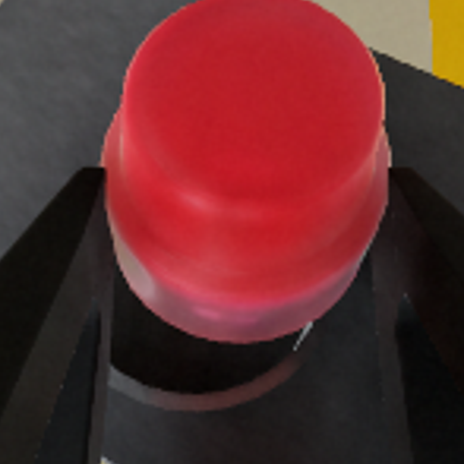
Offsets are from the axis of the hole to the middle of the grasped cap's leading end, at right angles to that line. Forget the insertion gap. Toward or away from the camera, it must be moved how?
Toward the camera

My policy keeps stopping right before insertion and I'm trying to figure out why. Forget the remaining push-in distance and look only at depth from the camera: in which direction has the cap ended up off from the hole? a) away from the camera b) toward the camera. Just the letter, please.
a

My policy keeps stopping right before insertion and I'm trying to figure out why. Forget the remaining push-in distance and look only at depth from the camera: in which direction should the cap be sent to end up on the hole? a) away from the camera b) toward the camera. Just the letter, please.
b

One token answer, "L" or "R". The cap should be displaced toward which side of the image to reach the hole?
L

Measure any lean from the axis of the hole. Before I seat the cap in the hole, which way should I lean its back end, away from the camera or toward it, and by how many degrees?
Toward the camera, by 8 degrees.
